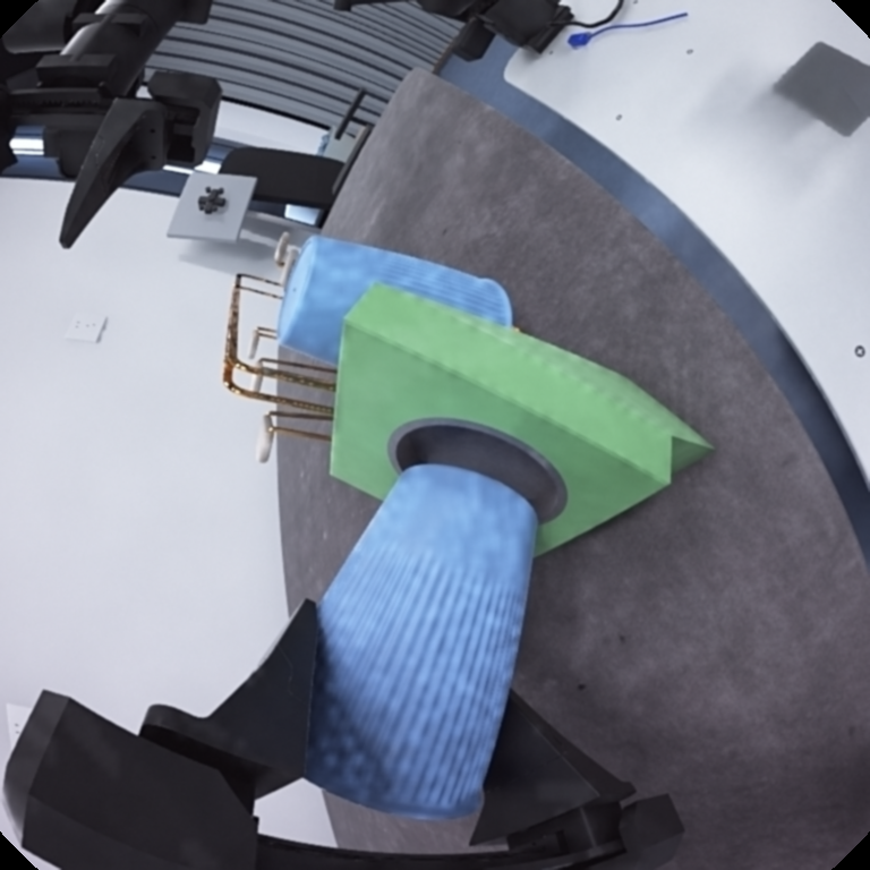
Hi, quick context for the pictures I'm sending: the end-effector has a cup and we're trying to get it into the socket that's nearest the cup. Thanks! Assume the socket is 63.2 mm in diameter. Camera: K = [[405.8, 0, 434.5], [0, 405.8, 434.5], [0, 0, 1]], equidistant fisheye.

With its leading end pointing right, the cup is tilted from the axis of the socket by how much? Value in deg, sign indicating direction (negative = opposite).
-1

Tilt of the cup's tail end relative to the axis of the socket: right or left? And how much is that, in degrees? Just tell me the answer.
right, 1°

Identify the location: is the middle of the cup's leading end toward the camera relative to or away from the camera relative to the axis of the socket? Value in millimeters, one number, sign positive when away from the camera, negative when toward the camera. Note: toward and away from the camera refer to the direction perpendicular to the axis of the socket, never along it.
12.8

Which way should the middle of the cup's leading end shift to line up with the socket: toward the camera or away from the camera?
toward

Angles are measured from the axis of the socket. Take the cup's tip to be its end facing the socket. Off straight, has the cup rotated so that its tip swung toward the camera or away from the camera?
Toward the camera

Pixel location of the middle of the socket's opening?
(473, 481)

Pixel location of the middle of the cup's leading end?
(468, 502)

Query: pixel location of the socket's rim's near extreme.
(491, 434)

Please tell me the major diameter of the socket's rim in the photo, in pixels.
170 px

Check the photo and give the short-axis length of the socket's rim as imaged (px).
84 px

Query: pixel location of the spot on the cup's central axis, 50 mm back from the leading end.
(422, 621)

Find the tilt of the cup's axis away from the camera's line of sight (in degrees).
67°

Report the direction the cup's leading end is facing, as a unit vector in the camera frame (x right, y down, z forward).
[0.35, -0.80, 0.50]

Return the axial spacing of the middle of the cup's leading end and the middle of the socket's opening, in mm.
2.6 mm

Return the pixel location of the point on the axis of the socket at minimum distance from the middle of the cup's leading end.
(471, 487)

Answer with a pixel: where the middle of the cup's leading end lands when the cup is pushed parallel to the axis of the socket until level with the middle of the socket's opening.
(470, 496)
